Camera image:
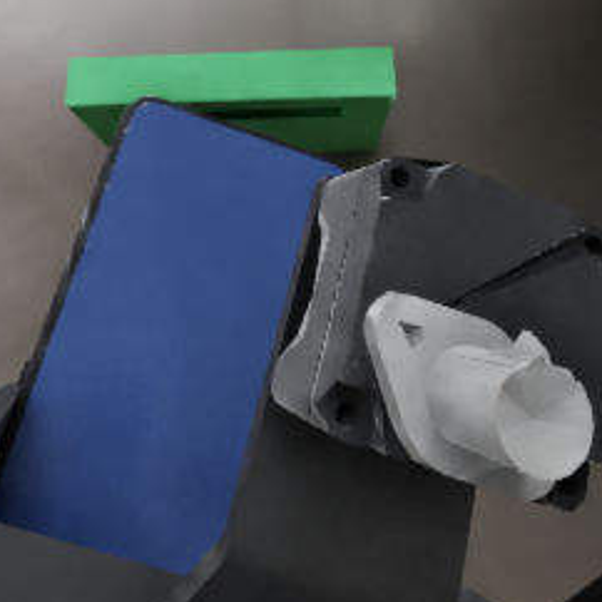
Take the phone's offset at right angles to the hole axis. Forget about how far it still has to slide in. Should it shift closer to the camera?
No
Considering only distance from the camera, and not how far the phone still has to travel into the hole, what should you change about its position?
Move it farther from the camera
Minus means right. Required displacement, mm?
4 mm
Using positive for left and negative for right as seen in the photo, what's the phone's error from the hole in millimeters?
-4 mm
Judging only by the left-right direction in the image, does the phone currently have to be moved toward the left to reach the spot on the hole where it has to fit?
Yes
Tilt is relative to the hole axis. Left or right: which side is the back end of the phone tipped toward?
Left
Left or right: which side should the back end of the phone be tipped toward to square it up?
Right
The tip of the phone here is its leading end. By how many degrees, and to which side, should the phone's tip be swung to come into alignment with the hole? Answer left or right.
15 degrees, left
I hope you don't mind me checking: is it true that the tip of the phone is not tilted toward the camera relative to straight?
Yes
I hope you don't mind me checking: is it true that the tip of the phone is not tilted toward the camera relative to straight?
Yes
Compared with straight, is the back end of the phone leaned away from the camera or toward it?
Toward the camera
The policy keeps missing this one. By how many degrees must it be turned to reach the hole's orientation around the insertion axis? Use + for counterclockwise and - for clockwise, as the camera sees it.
19°
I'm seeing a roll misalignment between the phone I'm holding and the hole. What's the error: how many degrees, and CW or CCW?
19° CW
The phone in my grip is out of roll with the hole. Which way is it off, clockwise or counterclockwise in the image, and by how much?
Clockwise, by 19°.
